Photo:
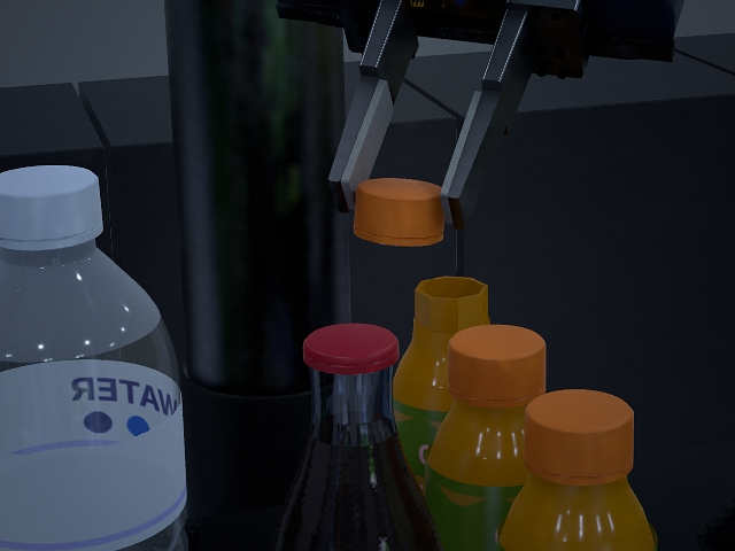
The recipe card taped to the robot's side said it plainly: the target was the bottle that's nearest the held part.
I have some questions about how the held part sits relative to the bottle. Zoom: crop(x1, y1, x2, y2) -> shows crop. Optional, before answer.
crop(240, 80, 570, 410)
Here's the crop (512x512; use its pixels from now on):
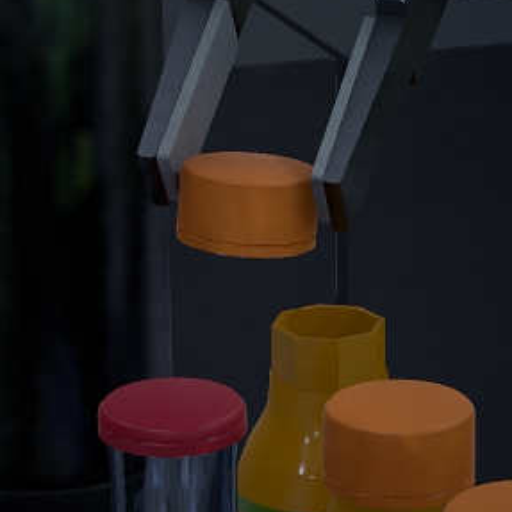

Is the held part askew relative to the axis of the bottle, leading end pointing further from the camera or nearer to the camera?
nearer

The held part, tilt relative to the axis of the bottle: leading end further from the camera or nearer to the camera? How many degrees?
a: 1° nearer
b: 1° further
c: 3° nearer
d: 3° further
c

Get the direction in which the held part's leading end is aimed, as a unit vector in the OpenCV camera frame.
[-0.06, 0.96, 0.27]

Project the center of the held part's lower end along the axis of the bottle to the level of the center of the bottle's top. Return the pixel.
[247, 330]

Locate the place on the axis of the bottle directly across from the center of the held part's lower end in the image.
[327, 233]

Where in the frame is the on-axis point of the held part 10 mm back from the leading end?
[248, 199]

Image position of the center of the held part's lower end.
[245, 241]

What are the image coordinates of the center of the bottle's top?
[328, 322]

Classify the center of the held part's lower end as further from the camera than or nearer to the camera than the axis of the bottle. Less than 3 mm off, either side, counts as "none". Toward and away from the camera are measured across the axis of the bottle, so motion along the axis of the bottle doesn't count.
nearer

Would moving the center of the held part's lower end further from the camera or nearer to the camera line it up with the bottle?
further

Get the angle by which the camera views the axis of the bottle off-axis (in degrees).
71

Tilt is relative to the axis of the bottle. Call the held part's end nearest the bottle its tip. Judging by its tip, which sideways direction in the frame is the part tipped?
Left
